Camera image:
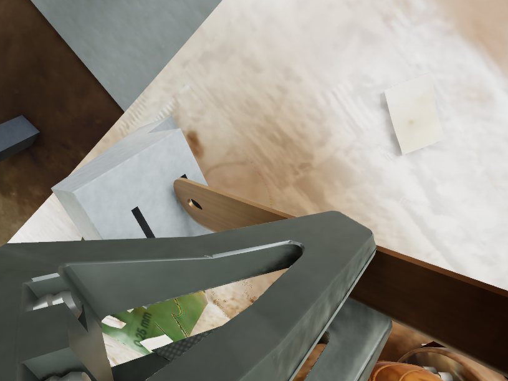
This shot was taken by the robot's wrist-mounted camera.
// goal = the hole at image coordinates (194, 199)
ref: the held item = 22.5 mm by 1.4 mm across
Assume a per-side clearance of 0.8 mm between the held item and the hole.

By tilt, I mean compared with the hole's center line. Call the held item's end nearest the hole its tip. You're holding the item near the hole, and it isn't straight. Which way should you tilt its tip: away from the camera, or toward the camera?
away
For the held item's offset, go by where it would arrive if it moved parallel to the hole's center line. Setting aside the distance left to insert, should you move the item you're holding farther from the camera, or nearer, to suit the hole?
Farther
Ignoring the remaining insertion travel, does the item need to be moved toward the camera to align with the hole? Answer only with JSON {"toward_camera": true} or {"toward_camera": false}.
{"toward_camera": false}
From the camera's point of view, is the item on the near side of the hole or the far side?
The near side.
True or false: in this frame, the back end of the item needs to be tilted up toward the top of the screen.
True
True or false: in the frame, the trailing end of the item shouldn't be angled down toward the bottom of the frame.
True
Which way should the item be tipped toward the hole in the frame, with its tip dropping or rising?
dropping
